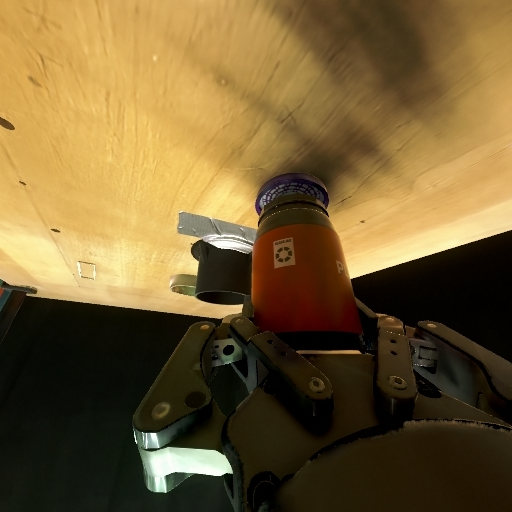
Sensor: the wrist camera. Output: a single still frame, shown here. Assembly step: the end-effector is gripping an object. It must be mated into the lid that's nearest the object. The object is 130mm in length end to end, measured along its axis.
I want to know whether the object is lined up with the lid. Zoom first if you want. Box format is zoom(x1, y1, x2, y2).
zoom(140, 100, 410, 370)
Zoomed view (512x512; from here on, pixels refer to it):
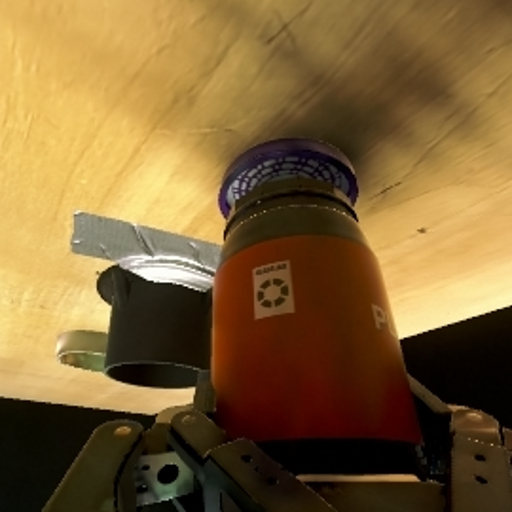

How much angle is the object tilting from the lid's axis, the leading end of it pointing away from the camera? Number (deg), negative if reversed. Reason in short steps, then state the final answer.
Leading end at [287, 221]
50 mm back along its center line: [297, 315]
If it were straight, that would be at [293, 317]
The difference has a component of 1.9 px closer to the camera
At about 0.91 px/mm, that's 1.9 / 0.91 = 2.1 mm
Its back end leans asin(2.1 / 50) = 2° that way, so its leading end points farther from the camera
Final answer: 2

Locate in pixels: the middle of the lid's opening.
[286, 202]

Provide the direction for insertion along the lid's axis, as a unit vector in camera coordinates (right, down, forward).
[0.03, -0.90, 0.43]

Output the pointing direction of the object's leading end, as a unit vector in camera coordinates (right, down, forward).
[0.00, -0.88, 0.48]

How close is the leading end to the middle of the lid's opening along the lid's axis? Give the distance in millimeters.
10.0 mm

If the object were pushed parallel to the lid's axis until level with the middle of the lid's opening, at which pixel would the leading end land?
[286, 204]
